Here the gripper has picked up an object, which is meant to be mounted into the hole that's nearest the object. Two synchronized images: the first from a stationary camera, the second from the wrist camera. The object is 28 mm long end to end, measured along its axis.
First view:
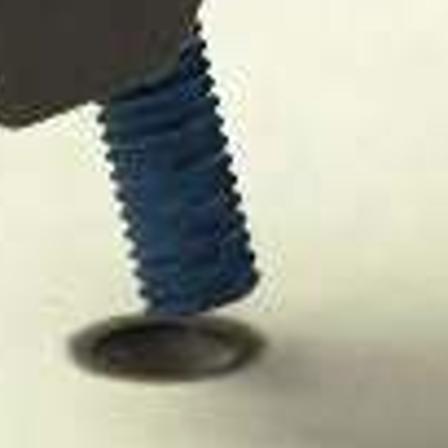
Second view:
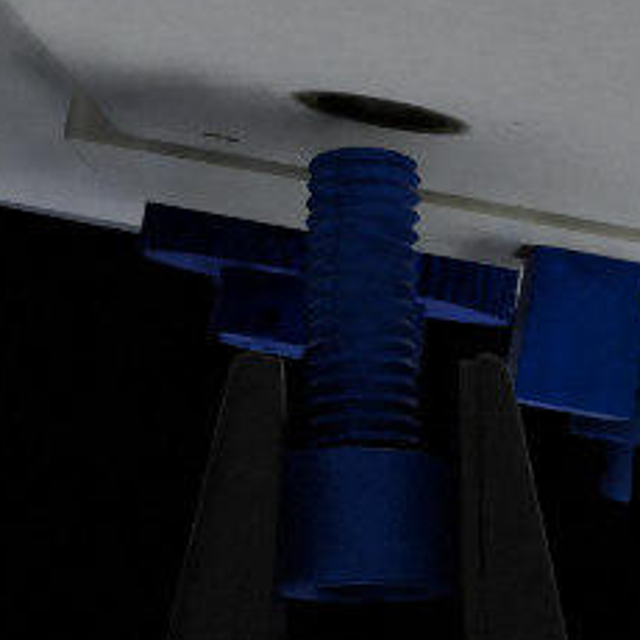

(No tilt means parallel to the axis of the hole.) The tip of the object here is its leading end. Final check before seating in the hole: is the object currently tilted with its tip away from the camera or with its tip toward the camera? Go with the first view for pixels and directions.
It is tilted with its tip 9° toward the camera.
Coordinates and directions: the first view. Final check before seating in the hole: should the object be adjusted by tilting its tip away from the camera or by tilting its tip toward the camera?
It should be adjusted by tilting its tip 9° away from the camera.
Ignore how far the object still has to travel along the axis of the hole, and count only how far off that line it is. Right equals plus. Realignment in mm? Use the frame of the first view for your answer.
-2.5 mm
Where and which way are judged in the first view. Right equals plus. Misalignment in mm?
2.5 mm
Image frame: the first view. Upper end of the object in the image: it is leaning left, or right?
left
